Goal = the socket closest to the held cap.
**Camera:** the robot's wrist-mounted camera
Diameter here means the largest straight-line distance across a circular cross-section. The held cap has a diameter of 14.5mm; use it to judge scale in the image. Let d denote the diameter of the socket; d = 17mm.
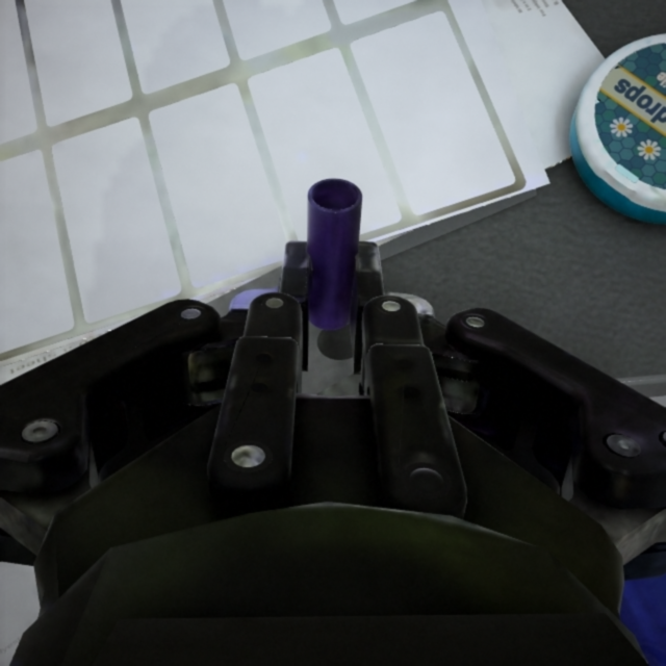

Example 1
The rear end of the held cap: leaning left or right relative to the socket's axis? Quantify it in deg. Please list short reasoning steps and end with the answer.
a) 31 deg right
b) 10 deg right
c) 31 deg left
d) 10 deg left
Leading end at (329, 312)
30 mm back along its center line: (332, 239)
If it were straight, that would be at (313, 240)
The difference has a component of 18.9 px right
At about 3.66 px/mm, that's 18.9 / 3.66 = 5.2 mm
Its rear end leans asin(5.2 / 30) = 10° that way, so its leading end points left
So: b

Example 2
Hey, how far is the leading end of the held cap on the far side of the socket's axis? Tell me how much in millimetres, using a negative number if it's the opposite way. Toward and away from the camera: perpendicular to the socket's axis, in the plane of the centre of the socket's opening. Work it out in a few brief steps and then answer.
Leading end at (329, 312), socket at (342, 339)
Gap along the axis ≈ 18.1 mm
Pushed straight in, it lands at (337, 349)
Its miss has a component of 8.3 px towards the camera
Scale that way ≈ 2.32 px/mm
Offset = 8.3 / 2.32 = 3.6 mm
So: -3.6
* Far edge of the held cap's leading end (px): (326, 296)
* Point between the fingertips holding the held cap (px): (331, 274)
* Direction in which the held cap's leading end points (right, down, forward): [-0.03, 0.64, 0.76]
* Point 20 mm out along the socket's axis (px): (334, 299)
